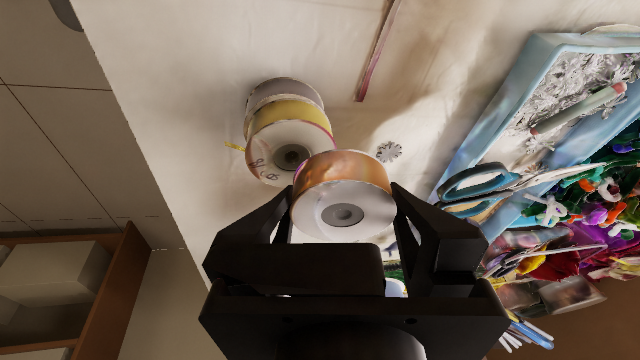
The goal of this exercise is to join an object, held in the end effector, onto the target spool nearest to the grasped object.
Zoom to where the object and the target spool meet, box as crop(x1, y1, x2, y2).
crop(210, 0, 480, 270)
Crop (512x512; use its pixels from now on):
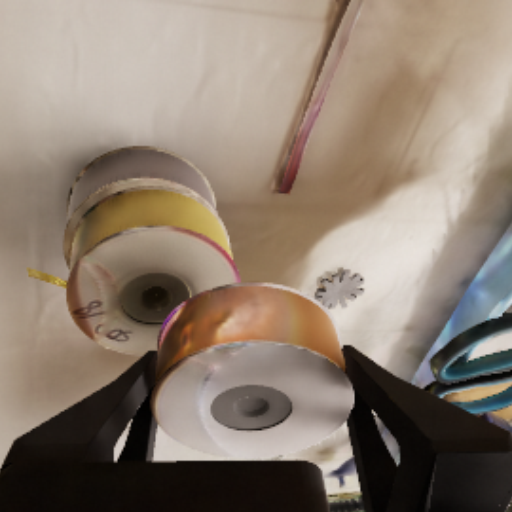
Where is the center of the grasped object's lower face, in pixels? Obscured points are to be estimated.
(247,350)
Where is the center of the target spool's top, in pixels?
(156,299)
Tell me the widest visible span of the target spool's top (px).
175
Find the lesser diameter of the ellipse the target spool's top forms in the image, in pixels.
129
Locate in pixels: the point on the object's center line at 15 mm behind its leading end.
(249,382)
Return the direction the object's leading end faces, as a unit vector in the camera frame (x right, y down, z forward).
[0.01, -0.74, 0.67]
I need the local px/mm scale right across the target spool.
2.5
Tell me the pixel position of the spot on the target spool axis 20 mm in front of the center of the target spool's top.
(160,336)
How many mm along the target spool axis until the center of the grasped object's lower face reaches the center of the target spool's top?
26 mm
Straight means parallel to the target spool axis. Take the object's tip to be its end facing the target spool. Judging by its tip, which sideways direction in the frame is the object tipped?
Right
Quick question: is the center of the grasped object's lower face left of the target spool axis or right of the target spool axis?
right
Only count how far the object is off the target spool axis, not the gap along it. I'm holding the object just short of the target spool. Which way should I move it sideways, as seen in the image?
Left.
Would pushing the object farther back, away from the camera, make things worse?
Yes
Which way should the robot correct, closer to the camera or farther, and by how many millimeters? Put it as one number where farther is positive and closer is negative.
-11 mm
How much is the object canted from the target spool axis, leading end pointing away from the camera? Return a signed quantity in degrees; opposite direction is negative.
+1.3
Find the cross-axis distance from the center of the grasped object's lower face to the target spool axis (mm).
33
